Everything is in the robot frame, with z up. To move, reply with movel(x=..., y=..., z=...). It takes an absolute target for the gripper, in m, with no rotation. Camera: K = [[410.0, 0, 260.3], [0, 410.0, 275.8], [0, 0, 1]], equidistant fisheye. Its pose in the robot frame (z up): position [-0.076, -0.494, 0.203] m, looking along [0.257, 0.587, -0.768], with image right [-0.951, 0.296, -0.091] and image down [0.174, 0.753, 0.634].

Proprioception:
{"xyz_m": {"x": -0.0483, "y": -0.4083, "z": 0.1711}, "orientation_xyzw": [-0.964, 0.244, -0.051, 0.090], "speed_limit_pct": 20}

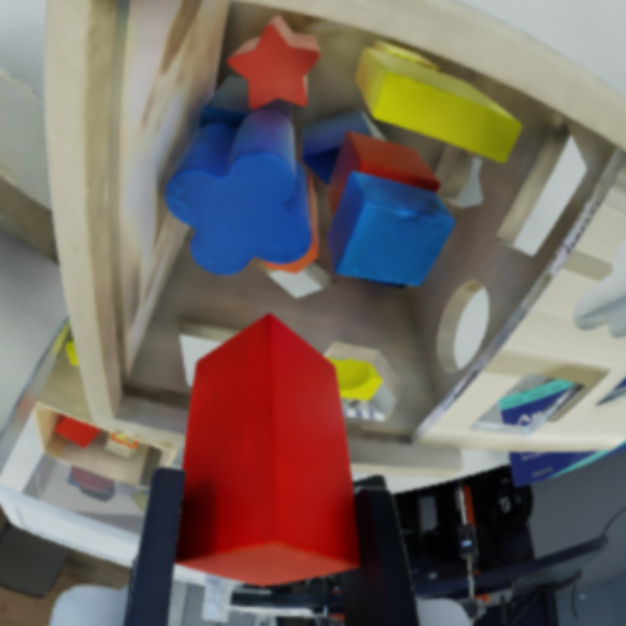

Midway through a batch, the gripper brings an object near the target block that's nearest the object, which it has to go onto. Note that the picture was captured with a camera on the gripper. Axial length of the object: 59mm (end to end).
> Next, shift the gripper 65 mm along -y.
movel(x=-0.0483, y=-0.4733, z=0.1711)
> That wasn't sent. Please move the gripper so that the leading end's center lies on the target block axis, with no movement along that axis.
movel(x=-0.0493, y=-0.3993, z=0.1711)
